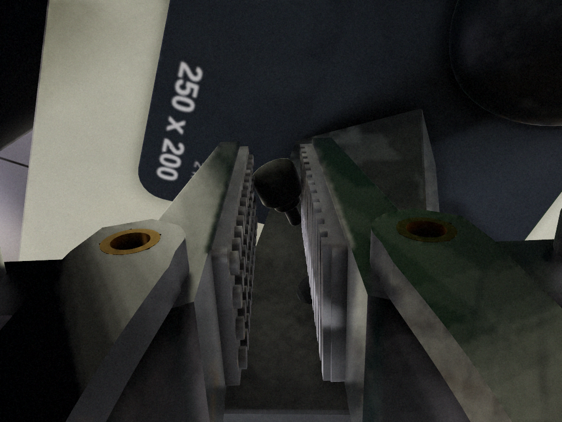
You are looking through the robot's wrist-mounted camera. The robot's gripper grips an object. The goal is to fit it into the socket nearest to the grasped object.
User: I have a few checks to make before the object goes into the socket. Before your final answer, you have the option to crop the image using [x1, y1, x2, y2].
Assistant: [230, 170, 430, 370]
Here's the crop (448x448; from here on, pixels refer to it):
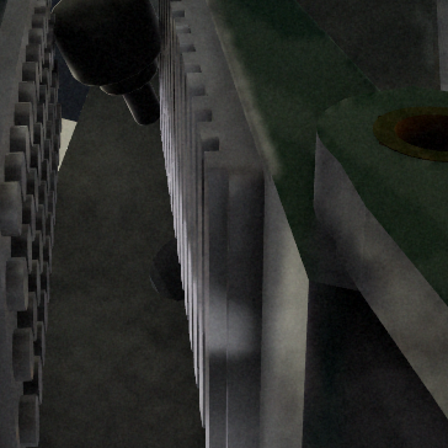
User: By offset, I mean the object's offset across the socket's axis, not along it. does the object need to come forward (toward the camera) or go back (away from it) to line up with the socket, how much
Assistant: forward, 3 mm
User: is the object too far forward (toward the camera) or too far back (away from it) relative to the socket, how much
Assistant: too far back, 3 mm
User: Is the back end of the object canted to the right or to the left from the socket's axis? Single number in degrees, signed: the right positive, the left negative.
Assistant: 0
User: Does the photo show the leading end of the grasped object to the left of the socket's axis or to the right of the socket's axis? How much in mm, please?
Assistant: Right, 3 mm
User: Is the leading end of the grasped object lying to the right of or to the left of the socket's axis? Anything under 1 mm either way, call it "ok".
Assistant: Right
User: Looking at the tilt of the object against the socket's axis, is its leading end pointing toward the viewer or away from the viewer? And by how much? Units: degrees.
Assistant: 0°
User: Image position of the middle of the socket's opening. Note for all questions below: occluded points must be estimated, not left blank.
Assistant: (195, 262)
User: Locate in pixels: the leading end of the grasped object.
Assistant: (150, 117)
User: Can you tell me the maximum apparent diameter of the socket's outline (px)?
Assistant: 98 px
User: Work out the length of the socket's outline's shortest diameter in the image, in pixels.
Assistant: 66 px
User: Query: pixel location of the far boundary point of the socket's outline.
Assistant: (181, 232)
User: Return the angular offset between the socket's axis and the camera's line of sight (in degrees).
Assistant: 48°
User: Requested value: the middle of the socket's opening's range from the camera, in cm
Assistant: 12.3 cm
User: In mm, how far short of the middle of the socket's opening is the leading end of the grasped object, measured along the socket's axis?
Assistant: 20 mm
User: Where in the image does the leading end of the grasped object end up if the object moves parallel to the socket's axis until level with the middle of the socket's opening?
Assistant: (208, 237)
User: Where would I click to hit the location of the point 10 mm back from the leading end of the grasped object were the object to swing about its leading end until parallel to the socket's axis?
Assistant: (116, 47)
